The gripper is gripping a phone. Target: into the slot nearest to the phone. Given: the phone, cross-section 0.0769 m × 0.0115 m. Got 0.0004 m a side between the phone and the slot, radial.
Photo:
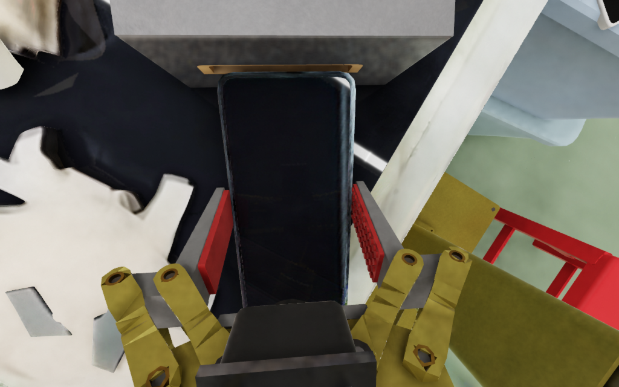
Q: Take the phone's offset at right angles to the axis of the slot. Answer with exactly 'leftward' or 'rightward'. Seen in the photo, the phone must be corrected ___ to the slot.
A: leftward
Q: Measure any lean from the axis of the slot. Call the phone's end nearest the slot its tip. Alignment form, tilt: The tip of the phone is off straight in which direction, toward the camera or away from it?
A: The tip is off straight by 5° toward the camera.
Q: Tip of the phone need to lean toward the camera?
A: No
